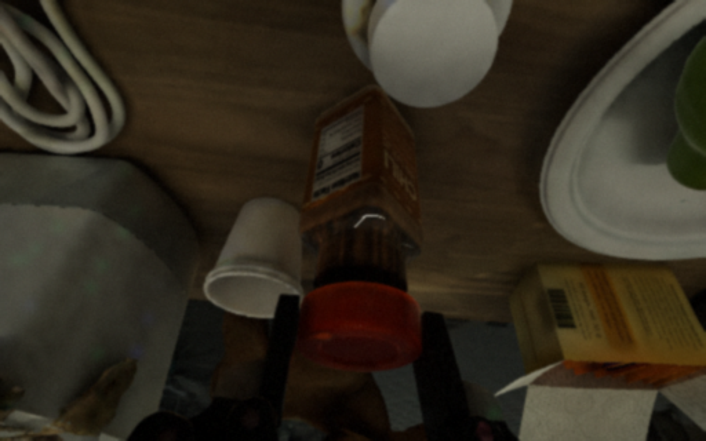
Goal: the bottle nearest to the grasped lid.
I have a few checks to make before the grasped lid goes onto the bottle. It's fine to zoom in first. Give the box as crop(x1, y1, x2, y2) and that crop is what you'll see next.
crop(260, 210, 430, 380)
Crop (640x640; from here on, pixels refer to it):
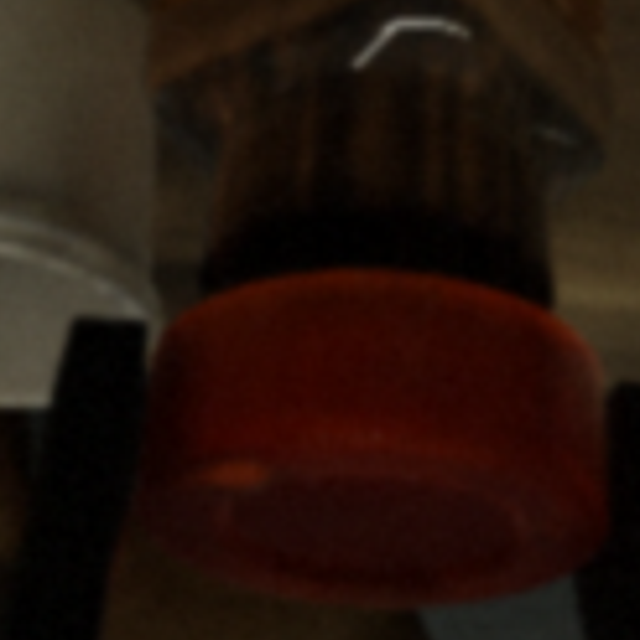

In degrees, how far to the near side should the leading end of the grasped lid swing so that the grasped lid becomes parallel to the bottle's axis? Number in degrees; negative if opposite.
0

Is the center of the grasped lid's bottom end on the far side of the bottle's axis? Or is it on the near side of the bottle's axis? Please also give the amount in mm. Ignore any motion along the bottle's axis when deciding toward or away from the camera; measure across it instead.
1.7 mm to the near side

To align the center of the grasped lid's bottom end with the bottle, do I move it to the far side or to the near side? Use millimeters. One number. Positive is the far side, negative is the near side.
1.7

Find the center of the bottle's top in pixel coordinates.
(375, 297)

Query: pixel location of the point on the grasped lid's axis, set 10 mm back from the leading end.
(372, 479)

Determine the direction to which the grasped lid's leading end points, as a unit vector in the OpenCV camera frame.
[0.04, -0.77, 0.63]

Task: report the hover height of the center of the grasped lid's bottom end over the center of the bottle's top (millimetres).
10.3

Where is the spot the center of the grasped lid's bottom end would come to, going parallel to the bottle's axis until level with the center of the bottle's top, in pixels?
(378, 289)
